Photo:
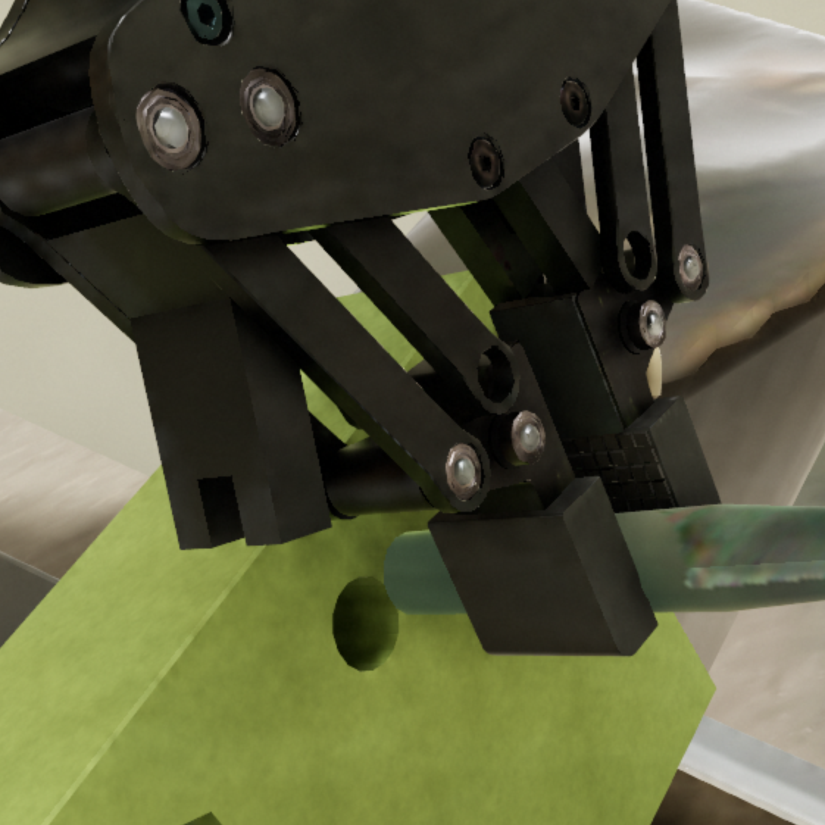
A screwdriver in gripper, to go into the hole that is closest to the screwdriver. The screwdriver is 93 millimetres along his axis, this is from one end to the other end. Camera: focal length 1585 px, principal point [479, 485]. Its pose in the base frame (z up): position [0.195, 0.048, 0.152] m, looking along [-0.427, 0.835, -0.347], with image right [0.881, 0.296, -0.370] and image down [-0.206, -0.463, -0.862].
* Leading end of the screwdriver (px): [405, 573]
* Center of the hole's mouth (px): [366, 623]
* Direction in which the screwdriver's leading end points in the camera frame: [-0.76, 0.07, 0.64]
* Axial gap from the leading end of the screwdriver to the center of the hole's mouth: 6.4 mm
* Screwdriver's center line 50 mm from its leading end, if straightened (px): [772, 556]
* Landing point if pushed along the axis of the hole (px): [367, 575]
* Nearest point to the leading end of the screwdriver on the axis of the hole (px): [404, 623]
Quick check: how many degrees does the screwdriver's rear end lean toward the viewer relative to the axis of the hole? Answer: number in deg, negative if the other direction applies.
0
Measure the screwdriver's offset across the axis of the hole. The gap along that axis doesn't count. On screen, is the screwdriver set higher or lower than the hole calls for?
higher
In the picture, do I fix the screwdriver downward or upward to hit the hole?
Fix it downward in the picture.
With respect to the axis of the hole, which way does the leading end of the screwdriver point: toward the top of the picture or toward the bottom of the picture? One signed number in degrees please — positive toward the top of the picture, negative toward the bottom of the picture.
0
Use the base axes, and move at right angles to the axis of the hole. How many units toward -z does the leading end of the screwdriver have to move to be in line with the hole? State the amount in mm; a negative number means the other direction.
4.8
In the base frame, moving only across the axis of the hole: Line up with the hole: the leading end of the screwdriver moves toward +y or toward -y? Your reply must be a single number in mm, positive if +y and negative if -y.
-3.3
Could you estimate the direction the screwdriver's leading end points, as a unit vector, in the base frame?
[-0.96, 0.28, 0.00]
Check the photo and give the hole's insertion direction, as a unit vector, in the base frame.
[-0.96, 0.28, 0.00]
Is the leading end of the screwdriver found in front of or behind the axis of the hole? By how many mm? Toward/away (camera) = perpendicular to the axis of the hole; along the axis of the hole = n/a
Behind, 0.4 mm
